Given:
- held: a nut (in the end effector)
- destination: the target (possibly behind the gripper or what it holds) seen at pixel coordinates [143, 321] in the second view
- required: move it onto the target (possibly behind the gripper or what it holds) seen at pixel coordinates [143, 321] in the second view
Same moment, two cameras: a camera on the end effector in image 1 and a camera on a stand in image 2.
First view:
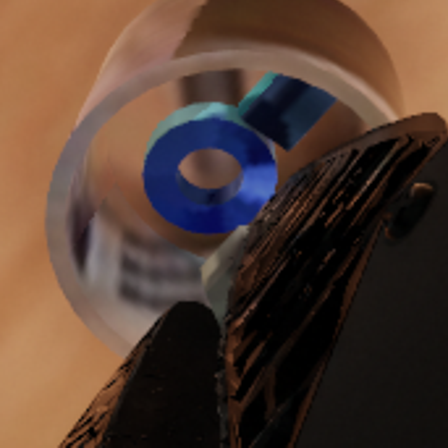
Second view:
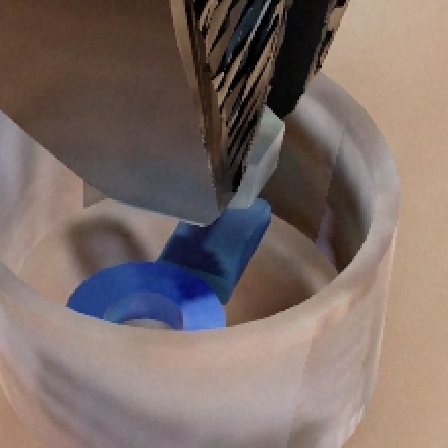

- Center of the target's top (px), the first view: (210, 177)
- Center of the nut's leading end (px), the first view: (259, 272)
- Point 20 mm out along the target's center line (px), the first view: (208, 271)
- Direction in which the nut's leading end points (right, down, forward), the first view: [-0.19, -0.40, 0.90]
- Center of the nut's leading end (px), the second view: (204, 164)
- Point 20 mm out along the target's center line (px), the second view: (144, 170)
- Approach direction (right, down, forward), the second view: [0.05, 0.76, 0.65]
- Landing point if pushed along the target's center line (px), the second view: (200, 313)
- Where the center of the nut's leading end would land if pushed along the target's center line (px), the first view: (256, 180)
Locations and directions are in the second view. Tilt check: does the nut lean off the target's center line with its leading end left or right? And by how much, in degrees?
6° left
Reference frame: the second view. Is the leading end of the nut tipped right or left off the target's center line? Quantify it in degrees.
6° left
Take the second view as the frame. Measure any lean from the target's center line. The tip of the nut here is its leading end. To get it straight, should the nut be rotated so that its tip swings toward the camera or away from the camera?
Away from the camera
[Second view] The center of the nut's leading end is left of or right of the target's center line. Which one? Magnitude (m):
0.0054 m right
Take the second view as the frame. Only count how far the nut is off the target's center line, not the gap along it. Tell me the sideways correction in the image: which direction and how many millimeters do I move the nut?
Left, 5.4 mm
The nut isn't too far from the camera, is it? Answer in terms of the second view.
Yes, it is.
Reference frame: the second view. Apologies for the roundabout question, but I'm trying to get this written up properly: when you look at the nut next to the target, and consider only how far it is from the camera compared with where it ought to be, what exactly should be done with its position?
Move it closer to the camera
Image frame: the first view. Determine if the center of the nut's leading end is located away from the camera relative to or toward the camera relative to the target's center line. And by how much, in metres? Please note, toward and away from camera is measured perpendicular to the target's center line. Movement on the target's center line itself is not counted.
0.0005 m away
